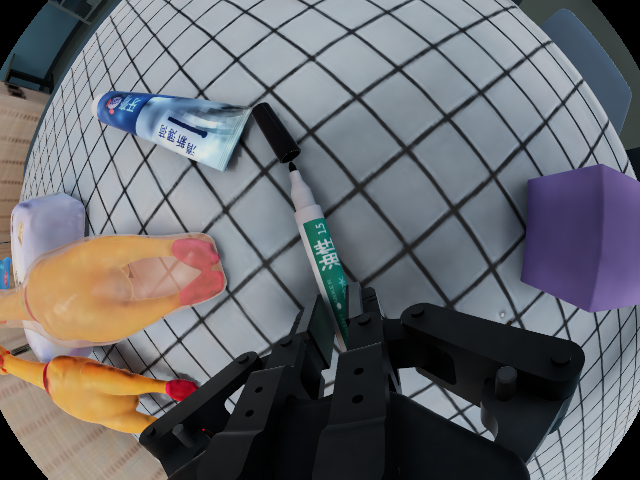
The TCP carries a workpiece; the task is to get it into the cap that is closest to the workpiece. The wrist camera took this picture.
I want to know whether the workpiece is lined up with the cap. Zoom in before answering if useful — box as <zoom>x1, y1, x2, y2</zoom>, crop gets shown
<zoom>240, 110, 340, 210</zoom>
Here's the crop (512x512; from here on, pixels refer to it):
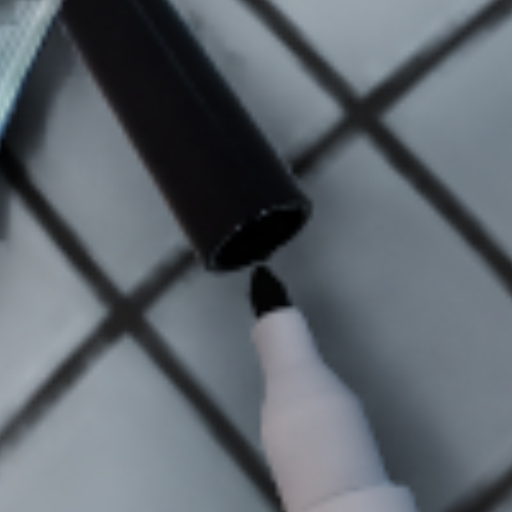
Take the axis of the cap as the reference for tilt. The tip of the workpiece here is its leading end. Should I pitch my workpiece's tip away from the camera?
No.
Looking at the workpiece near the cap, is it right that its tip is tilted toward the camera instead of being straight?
No
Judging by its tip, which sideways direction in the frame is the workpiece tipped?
Right
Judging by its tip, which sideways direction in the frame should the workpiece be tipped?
Left
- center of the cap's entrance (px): x=260, y=238
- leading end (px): x=258, y=269
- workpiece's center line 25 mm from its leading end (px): x=325, y=460
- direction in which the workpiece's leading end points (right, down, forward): [-0.33, -0.93, 0.16]
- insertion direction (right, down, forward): [-0.52, -0.85, 0.01]
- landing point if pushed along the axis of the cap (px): x=241, y=242
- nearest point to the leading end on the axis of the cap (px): x=277, y=265
